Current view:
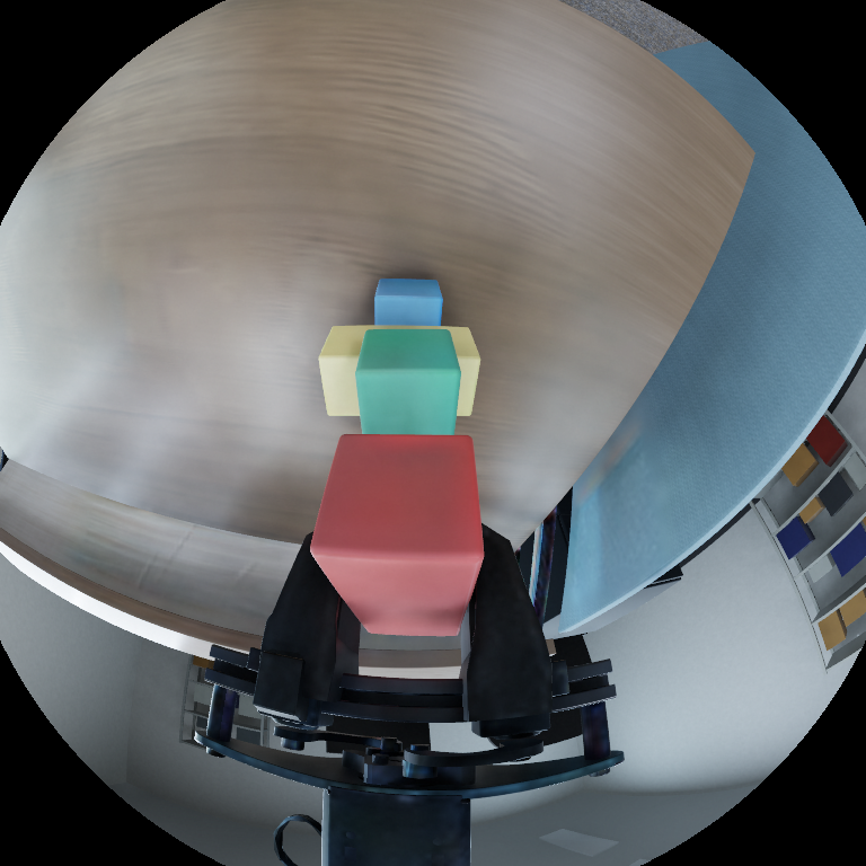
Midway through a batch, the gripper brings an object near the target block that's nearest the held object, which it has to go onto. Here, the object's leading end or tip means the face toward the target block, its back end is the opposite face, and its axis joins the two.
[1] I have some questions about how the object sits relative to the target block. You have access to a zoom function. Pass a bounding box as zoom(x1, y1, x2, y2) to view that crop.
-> zoom(210, 290, 590, 670)
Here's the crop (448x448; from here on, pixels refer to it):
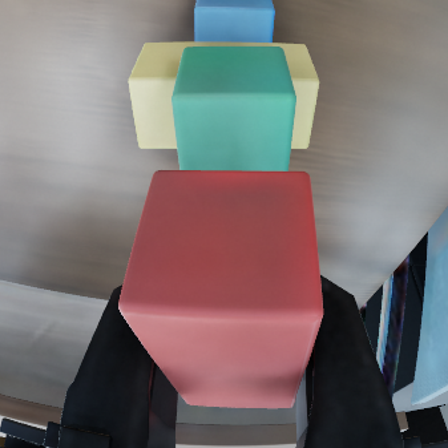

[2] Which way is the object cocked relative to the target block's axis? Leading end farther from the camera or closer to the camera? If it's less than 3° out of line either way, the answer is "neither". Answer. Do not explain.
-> neither

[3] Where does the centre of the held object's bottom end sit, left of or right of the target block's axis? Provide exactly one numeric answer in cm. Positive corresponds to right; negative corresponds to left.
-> 0.04

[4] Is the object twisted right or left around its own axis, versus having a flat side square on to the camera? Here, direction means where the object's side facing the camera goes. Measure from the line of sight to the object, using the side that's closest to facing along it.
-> Left

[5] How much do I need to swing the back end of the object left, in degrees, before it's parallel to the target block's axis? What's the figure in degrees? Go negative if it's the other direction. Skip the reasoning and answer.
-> -4

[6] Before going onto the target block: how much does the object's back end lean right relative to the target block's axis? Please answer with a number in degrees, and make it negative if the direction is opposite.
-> -4

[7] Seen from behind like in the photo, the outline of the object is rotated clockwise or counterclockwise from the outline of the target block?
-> counterclockwise

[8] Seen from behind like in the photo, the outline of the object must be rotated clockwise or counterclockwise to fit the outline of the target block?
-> clockwise

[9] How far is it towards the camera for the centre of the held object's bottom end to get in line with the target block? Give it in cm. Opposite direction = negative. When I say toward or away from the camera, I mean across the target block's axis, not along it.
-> -0.01

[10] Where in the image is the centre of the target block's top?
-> (234, 189)

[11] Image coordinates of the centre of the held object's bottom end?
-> (237, 260)

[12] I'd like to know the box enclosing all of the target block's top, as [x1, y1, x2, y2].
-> [169, 95, 298, 252]

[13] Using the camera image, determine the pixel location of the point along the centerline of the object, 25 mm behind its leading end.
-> (232, 358)

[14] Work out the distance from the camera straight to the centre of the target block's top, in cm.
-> 11.0 cm

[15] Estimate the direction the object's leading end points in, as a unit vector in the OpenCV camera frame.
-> [0.01, -0.68, 0.73]

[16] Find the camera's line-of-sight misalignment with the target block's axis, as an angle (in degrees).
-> 45°

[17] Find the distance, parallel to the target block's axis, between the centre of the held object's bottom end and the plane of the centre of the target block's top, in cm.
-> 2.44 cm

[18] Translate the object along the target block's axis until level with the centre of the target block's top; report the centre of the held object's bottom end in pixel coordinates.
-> (235, 188)

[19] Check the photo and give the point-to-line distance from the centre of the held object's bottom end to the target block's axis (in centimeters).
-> 0.04 cm
